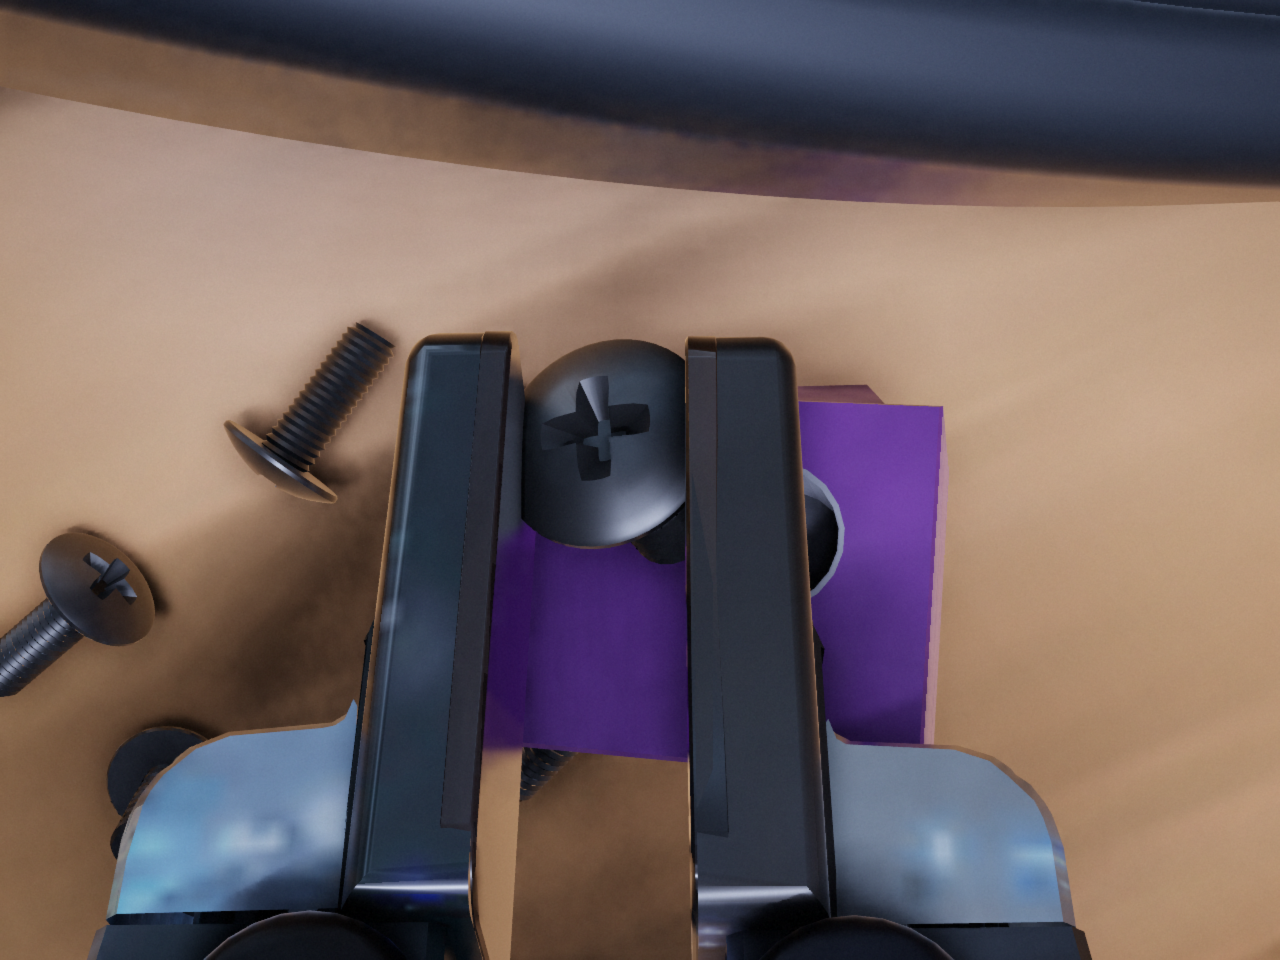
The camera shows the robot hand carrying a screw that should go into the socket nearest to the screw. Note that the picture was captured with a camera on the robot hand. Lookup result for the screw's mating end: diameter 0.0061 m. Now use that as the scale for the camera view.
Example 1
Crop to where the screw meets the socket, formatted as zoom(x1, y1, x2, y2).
zoom(440, 290, 910, 760)
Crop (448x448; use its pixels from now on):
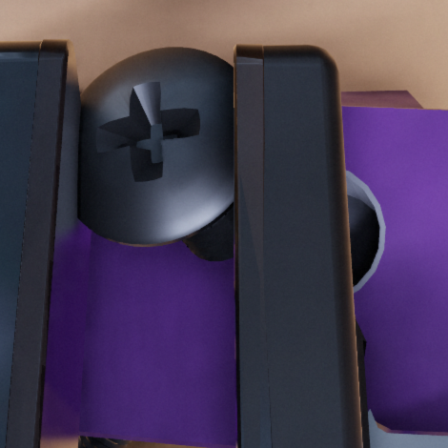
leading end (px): (224, 230)
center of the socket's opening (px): (312, 234)
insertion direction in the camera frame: [0.21, 0.18, 0.96]
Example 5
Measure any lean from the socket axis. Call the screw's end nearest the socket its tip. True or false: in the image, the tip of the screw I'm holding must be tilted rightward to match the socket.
False
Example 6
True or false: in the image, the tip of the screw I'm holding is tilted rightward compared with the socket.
True
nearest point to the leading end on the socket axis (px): (305, 226)
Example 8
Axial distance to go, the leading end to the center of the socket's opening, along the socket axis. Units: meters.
Hard to tell from nearly end-on: roughly 0.0010 to 0.0130 m. A side view would help.
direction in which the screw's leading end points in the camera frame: [0.31, 0.40, 0.86]
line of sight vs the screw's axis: 28.0°
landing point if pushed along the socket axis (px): (233, 237)
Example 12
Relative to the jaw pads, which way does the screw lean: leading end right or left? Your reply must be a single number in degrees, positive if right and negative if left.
16.6
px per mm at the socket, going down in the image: 12.4
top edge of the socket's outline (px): (311, 167)
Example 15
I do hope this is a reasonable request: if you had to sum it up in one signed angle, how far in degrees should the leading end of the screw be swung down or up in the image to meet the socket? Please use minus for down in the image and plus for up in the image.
+13.4°
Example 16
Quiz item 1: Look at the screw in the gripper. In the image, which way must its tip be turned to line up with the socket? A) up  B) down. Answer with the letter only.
A
